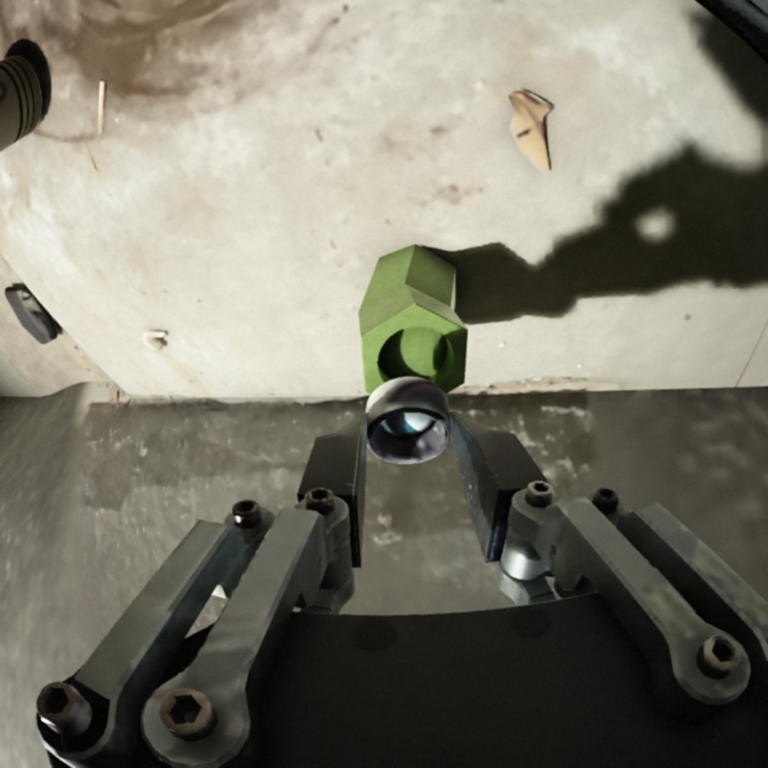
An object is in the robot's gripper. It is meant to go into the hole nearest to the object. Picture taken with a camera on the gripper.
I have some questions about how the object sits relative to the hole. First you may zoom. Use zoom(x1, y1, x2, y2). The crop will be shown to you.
zoom(320, 290, 500, 470)
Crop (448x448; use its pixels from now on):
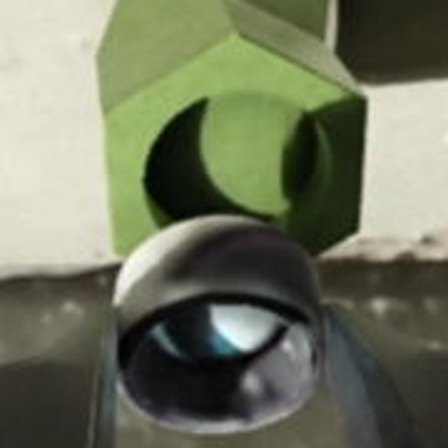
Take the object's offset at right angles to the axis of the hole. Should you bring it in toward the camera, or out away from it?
In toward the camera
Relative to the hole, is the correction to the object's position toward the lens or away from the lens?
Toward the lens
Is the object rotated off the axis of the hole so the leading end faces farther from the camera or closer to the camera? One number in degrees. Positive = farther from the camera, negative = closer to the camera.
-10.1
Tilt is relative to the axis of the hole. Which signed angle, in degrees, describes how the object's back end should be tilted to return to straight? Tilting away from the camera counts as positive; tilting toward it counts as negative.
-10.1°
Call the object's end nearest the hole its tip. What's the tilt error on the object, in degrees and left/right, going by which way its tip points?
8.1° right
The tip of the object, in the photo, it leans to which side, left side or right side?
right
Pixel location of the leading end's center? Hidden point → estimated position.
(217, 289)
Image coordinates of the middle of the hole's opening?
(238, 178)
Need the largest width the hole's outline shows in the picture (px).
192 px
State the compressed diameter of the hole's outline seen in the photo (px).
168 px
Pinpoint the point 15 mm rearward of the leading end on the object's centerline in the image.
(223, 367)
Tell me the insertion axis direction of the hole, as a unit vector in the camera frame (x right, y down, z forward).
[-0.10, -0.50, 0.86]
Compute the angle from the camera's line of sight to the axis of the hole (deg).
28.5°
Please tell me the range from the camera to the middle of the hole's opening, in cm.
15.3 cm
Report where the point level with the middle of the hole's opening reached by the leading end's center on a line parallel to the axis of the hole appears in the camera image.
(201, 230)
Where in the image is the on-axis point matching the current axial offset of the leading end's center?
(259, 233)
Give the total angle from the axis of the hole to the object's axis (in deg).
13.0°
